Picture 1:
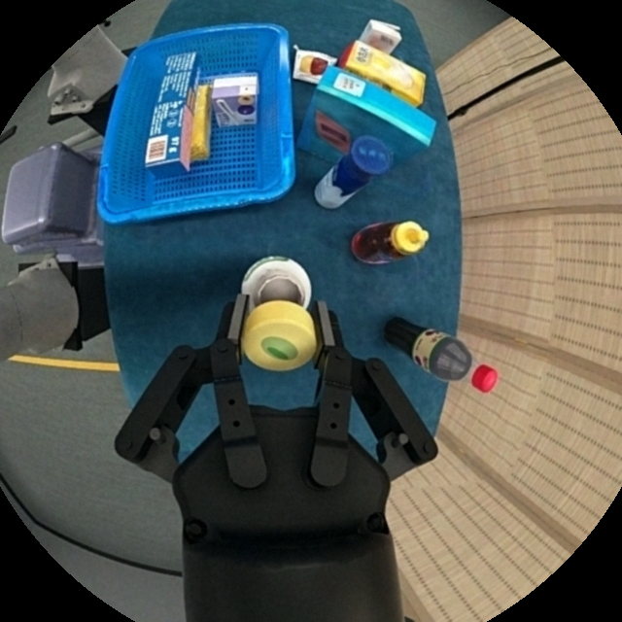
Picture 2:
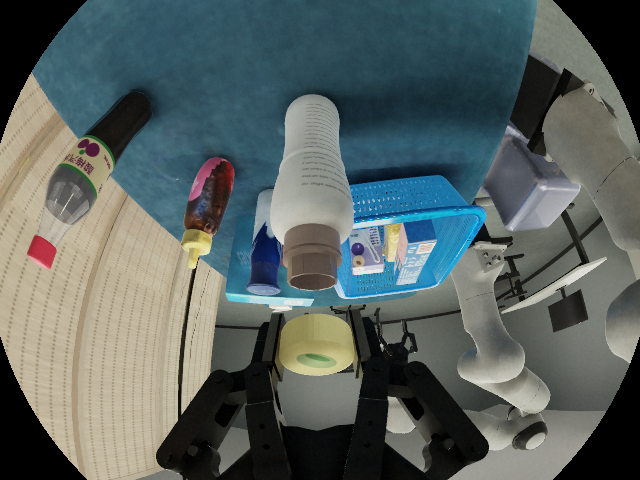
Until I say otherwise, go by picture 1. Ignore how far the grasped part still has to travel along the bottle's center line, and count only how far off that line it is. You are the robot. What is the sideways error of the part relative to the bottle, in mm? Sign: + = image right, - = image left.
-3.8 mm

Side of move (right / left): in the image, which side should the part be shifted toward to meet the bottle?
Right

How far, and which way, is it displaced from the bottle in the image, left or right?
3.8 mm left

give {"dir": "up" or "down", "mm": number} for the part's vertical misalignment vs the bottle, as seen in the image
{"dir": "down", "mm": 11.4}

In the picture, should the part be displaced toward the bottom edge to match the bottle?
No

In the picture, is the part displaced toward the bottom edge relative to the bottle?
Yes

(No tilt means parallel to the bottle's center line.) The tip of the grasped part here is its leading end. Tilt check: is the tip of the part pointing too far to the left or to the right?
right

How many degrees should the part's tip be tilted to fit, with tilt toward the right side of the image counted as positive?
-4.7°

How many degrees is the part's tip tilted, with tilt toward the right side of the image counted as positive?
4.7°

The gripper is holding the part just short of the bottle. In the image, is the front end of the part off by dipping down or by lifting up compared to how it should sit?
up
